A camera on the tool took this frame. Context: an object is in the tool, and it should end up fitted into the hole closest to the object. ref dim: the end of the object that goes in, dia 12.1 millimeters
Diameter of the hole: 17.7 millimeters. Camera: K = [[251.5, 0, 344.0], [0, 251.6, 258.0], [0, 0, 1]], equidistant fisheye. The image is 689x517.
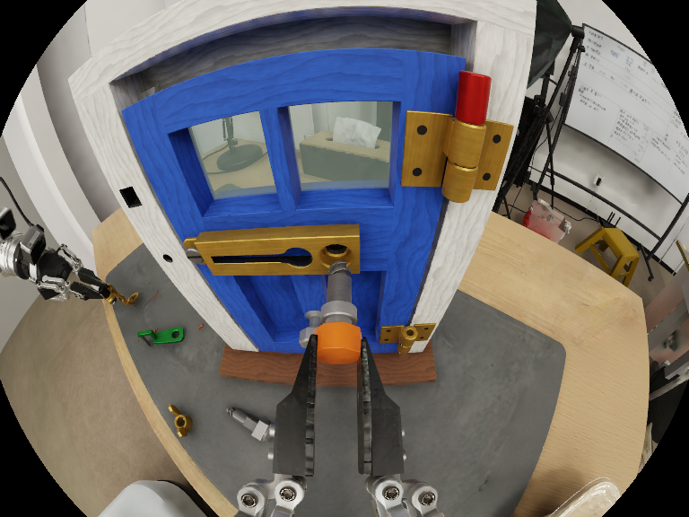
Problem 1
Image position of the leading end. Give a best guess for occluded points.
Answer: (340, 260)
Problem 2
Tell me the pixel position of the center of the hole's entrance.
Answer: (335, 256)
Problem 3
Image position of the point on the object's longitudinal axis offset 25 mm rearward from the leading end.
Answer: (339, 298)
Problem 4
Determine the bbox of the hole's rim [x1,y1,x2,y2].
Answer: [319, 245, 352, 267]
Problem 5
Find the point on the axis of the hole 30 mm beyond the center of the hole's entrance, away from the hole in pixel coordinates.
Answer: (333, 303)
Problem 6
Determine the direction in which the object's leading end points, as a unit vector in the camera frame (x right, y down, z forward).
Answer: [0.01, -0.74, 0.68]
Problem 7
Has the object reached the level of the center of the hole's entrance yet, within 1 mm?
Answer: yes
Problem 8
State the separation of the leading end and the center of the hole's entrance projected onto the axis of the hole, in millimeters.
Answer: 0
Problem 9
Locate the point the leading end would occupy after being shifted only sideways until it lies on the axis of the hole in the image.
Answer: (335, 257)
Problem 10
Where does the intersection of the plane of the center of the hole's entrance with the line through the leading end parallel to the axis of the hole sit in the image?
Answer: (340, 259)
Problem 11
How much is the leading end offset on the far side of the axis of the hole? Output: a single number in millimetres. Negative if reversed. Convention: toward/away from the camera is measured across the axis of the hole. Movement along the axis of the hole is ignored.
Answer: 2
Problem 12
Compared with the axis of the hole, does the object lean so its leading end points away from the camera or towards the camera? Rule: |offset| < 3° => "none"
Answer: none
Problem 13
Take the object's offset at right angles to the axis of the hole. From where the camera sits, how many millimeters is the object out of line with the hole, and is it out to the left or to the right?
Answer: 2 mm, to the right
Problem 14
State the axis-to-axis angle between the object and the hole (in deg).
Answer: 0
